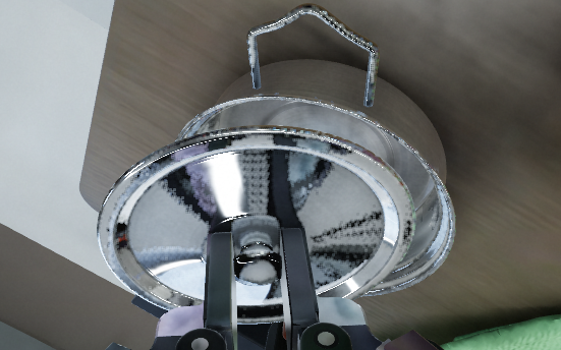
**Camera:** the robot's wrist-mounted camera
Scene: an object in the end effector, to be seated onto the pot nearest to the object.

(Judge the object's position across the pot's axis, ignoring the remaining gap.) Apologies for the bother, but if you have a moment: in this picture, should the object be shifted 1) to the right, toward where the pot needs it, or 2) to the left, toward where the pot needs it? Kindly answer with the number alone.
1
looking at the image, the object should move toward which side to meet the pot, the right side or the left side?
the right side
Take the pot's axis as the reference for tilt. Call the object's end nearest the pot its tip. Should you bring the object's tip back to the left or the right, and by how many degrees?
The right, 21°
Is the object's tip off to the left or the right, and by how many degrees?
The left, 21°
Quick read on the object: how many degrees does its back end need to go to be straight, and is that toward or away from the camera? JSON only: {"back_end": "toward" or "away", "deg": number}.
{"back_end": "away", "deg": 6}
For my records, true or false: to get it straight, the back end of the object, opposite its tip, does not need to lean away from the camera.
False
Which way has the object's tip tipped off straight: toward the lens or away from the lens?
Away from the lens, by 6°.
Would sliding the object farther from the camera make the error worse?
No
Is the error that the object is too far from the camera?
No
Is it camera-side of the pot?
Yes.
